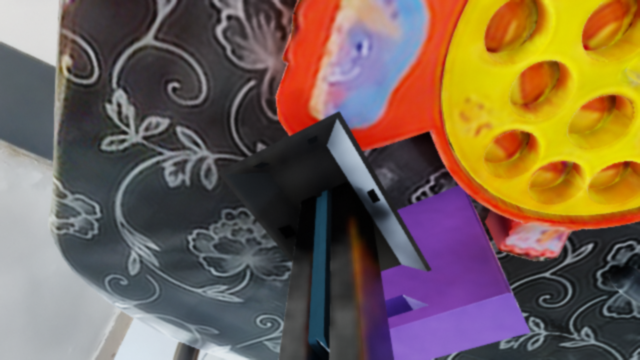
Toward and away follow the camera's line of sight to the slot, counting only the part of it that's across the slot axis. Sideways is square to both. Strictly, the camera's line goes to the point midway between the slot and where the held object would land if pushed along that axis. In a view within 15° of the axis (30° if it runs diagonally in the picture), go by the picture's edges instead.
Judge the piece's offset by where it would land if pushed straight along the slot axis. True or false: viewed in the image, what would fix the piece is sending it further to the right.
False
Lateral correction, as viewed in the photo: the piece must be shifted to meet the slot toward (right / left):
Left
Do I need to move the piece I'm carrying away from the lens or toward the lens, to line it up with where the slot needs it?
I need to move it away from the lens.
